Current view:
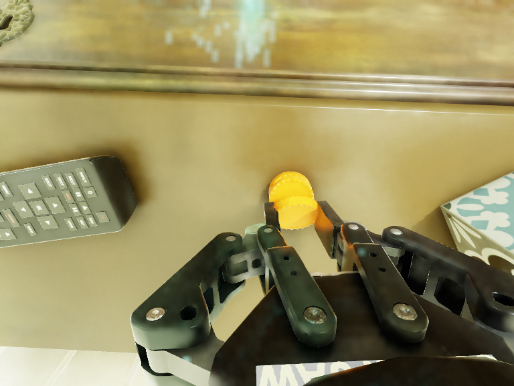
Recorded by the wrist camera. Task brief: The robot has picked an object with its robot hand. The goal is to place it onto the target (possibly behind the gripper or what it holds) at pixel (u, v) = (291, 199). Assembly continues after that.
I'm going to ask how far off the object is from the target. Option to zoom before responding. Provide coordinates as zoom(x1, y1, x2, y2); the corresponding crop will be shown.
zoom(250, 150, 350, 250)
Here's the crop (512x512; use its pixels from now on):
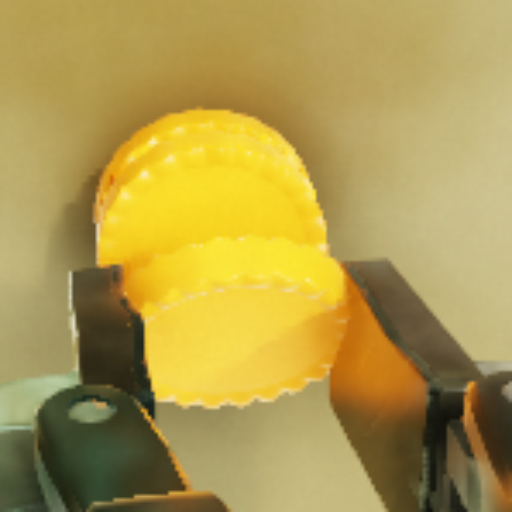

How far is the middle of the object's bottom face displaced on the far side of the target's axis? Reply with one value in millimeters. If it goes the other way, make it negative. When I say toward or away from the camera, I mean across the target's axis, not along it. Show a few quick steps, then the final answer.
Leading end at (227, 305), target at (212, 255)
Gap along the axis ≈ 9.5 mm
Pushed straight on, it lands at (219, 274)
Its miss has a component of 20.8 px to the far side
Scale that way ≈ 6.44 px/mm
Offset = 20.8 / 6.44 = 3.2 mm
Final answer: 3.2

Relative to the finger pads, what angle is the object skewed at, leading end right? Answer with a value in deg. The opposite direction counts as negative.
0

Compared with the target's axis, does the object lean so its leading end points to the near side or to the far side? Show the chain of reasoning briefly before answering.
If it were straight, the object would be seen about 28° from end-on
It's seen about 57° from end-on
Its rear end leans 57 - 28 = 29° to the far side, so its leading end points to the near side
Final answer: Near side
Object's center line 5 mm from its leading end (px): (232, 337)
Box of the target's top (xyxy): [97, 147, 328, 355]
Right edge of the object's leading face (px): (348, 284)
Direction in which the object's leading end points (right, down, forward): [-0.04, -0.79, 0.61]
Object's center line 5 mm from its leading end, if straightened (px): (231, 323)
